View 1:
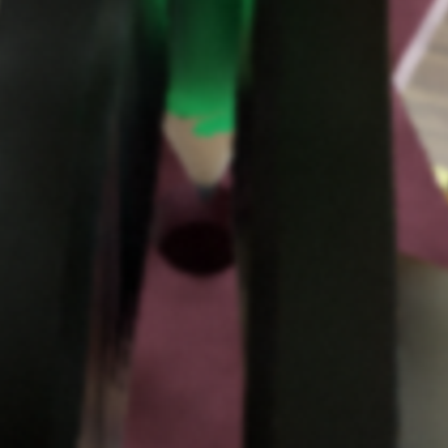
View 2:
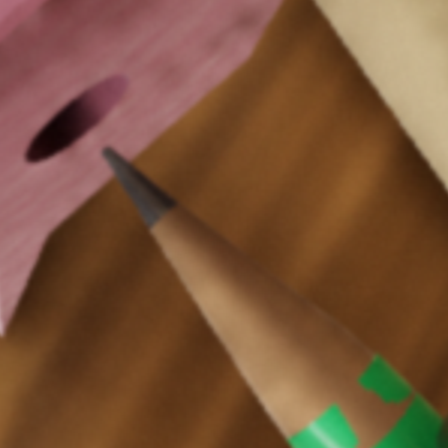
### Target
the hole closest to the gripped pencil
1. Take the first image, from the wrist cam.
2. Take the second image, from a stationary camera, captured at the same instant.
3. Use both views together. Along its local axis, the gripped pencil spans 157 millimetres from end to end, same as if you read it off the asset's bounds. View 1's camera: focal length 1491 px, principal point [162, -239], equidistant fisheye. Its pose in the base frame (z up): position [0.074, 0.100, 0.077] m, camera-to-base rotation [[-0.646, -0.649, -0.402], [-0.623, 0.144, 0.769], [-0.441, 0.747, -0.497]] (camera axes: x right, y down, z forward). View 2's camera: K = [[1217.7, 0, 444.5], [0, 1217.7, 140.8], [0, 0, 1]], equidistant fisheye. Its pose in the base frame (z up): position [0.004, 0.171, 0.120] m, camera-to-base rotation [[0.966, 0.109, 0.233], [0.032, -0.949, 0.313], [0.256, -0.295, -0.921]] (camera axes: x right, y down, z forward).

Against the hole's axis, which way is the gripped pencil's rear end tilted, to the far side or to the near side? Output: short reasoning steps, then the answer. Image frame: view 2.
If it were straight, the gripped pencil would be seen about 77° from end-on
It's seen about 81° from end-on
Its rear end leans 81 - 77 = 4° to the far side, so its leading end points to the near side
Final answer: Far side
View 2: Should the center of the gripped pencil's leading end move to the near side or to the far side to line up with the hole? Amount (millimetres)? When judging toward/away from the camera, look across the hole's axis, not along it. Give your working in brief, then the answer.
View 2: leading end at [103, 147], hole at [77, 119]
View 1: leading end at [205, 199], hole at [200, 227]
Let g be the gap along the axis, d the offset away from view 2's camera, and s the offset to the right in view 2
s ≈ 0.1 mm
In view 2 it looks 2.5 mm out along the axis: 0.96 g + 0.26 d = 2.5
In view 1 it looks 2.3 mm out along the axis: 0.28 g + 0.93 d + 0.24 s = 2.3
Solving: g = 2.1 mm, d = 1.8 mm
Final answer: Near side, 1.8 mm
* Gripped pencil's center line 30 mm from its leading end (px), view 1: [201, 24]
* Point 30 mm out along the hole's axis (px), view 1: [202, 97]
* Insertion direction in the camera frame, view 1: [0.02, 0.56, 0.83]
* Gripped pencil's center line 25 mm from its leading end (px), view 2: [368, 434]
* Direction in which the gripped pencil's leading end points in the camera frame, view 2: [-0.68, -0.73, -0.02]
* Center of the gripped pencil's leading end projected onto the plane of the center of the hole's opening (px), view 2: [83, 123]
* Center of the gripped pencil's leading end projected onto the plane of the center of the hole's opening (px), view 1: [205, 206]
